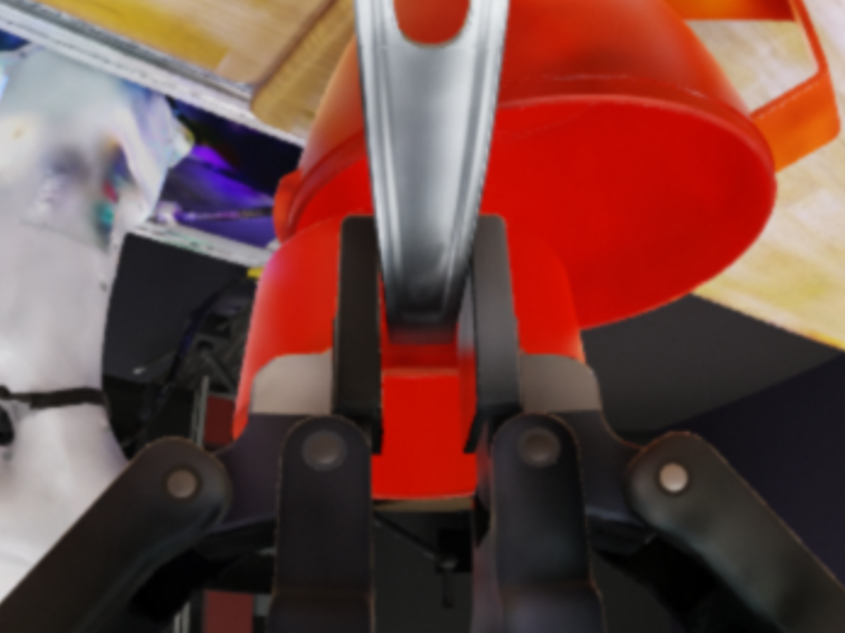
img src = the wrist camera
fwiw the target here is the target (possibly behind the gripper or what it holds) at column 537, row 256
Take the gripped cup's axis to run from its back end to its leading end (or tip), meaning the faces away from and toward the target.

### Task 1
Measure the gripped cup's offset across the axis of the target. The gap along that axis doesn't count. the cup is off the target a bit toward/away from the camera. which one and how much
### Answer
away, 4.5 mm
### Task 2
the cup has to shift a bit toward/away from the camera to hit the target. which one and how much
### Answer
toward, 4.5 mm
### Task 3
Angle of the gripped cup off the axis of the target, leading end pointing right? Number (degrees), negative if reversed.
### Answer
-1.1
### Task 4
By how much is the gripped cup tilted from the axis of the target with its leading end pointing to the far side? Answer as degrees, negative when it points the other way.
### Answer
10.3
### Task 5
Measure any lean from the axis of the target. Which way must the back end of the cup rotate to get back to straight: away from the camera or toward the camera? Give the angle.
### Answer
Away from the camera, 10.3°
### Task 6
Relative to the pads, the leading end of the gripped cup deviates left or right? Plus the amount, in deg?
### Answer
0.1 degrees right
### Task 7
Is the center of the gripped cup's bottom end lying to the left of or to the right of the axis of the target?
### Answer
Left
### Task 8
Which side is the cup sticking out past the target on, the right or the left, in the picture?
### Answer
left
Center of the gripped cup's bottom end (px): (412, 301)
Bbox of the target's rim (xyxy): [296, 102, 769, 337]
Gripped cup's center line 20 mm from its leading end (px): (413, 364)
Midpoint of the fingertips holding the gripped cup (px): (420, 251)
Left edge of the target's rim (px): (301, 271)
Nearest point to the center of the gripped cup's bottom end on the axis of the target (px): (540, 286)
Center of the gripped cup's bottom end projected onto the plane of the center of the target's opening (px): (412, 272)
